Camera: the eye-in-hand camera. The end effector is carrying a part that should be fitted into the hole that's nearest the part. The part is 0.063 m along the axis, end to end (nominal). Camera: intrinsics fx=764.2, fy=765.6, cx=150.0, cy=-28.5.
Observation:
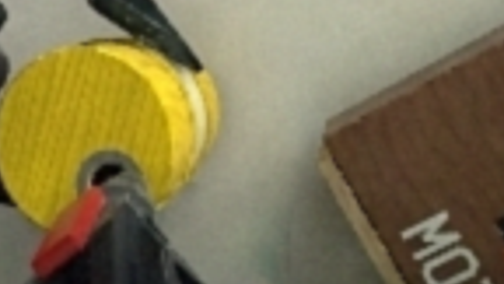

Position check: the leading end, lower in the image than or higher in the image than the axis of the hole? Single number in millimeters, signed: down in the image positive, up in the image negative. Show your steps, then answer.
Leading end at (131,185), hole at (110,186)
Gap along the axis ≈ 3.2 mm
Pushed straight in, it lands at (134,183)
Its miss has a component of 4.3 px up in the image
Scale that way ≈ 3.32 px/mm
Offset = 4.3 / 3.32 = 1.3 mm
Answer: -1.3

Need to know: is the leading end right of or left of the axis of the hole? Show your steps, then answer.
Leading end at (131,185), hole at (110,186)
Gap along the axis ≈ 3.2 mm
Pushed straight in, it lands at (134,183)
Its miss has a component of 24.5 px right
Scale that way ≈ 3.14 px/mm
Offset = 24.5 / 3.14 = 7.8 mm
Answer: right

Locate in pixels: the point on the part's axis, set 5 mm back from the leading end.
(129,192)

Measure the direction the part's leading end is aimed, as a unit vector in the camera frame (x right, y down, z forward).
[0.12, -0.12, 0.99]

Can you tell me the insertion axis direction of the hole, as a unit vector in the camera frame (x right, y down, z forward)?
[0.25, 0.06, 0.97]

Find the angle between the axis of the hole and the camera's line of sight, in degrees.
21°

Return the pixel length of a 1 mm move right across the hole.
3.1

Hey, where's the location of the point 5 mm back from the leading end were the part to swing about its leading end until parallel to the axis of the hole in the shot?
(127,189)
